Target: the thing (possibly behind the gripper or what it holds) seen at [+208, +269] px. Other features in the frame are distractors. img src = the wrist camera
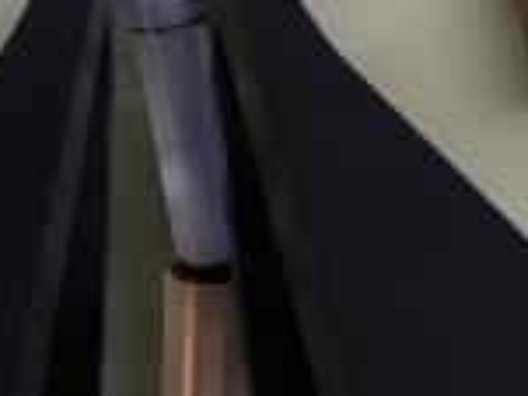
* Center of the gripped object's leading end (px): (208,245)
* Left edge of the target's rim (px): (171,266)
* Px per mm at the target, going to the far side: 2.6
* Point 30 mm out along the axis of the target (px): (213,72)
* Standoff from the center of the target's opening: 0.29 cm
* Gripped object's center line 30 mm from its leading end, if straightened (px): (212,51)
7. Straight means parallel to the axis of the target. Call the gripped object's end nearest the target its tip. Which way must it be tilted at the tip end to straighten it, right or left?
left
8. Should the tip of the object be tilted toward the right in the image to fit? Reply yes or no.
no
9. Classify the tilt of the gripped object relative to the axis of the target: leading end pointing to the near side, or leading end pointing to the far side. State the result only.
Far side
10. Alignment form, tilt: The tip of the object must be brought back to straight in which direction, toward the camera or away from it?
The tip must be brought back 13° toward the camera.
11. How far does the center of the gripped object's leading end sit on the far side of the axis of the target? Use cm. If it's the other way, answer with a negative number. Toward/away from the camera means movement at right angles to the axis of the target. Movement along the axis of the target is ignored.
+0.16
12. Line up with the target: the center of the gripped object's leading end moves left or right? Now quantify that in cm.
Right, 0.02 cm
